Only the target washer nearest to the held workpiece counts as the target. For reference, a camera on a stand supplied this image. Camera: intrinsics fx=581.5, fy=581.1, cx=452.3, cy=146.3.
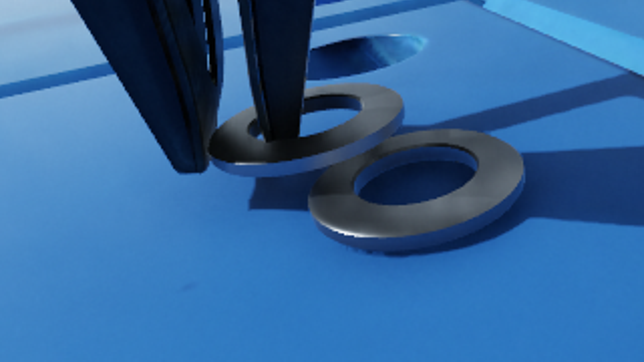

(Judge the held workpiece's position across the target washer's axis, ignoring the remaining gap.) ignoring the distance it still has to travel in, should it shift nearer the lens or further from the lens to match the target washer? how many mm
nearer the lens, 14.9 mm

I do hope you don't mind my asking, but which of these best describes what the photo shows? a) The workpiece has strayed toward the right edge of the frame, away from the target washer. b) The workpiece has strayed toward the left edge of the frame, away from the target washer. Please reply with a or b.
b

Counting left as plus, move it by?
-13.3 mm
